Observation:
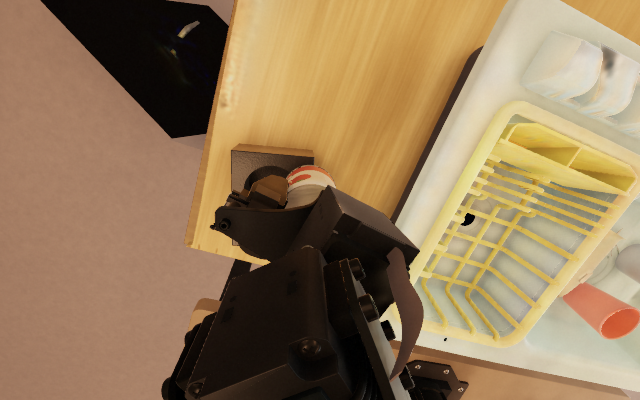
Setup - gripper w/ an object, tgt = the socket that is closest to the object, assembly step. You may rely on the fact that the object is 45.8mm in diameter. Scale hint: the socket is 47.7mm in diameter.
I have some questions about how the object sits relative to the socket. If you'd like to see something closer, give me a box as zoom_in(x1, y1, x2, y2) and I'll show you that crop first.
zoom_in(220, 100, 420, 300)
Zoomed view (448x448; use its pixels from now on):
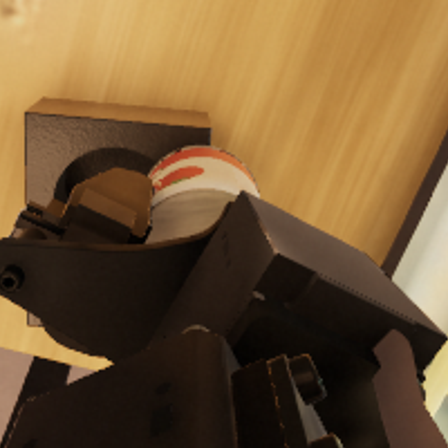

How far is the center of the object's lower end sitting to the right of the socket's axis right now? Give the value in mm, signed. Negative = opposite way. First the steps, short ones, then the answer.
Leading end at (200, 202), socket at (115, 207)
Gap along the axis ≈ 2.1 mm
Pushed straight in, it lands at (200, 201)
Its miss has a component of 84.0 px to the right
Scale that way ≈ 2.59 px/mm
Offset = 84.0 / 2.59 = 32.4 mm
Answer: 32.4

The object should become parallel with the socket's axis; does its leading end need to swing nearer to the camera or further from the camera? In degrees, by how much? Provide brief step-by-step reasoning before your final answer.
Leading end at (200, 202)
20 mm back along its center line: (201, 220)
If it were straight, that would be at (203, 221)
The difference has a component of 0.7 px nearer to the camera
At about 2.63 px/mm, that's 0.7 / 2.63 = 0.3 mm
Its rear end leans asin(0.3 / 20) = 1° that way, so its leading end points further from the camera
Answer: Nearer, 1°

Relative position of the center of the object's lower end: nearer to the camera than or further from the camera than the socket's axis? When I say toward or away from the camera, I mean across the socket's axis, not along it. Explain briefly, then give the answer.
Leading end at (200, 202), socket at (115, 207)
Gap along the axis ≈ 2.1 mm
Pushed straight in, it lands at (200, 201)
Its miss has a component of 12.8 px nearer to the camera
Scale that way ≈ 2.43 px/mm
Offset = 12.8 / 2.43 = 5.3 mm
Answer: Nearer
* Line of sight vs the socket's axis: 20°
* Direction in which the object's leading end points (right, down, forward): [-0.05, -0.35, 0.94]
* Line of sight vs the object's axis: 18°
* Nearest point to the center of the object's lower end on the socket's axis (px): (115, 209)
